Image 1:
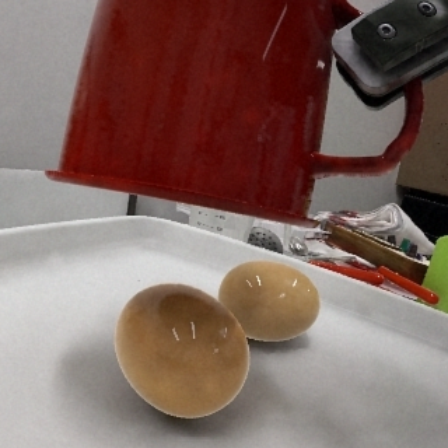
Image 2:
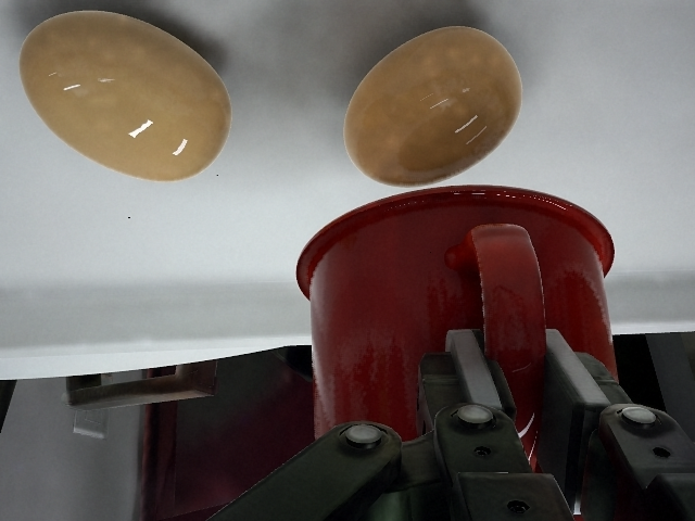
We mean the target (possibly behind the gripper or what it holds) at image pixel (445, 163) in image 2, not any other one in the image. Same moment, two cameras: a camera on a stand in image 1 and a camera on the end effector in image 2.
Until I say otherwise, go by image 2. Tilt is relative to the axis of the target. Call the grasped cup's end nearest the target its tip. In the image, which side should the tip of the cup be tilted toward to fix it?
Left
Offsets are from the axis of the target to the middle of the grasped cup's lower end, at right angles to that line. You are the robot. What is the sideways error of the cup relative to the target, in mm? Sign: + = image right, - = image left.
-3 mm
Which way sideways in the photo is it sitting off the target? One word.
left
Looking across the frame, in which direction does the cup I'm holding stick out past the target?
To the left.
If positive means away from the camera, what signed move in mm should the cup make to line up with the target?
-9 mm
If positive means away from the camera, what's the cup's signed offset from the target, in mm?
+9 mm
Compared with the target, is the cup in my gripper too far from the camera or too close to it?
It's too far from the camera.
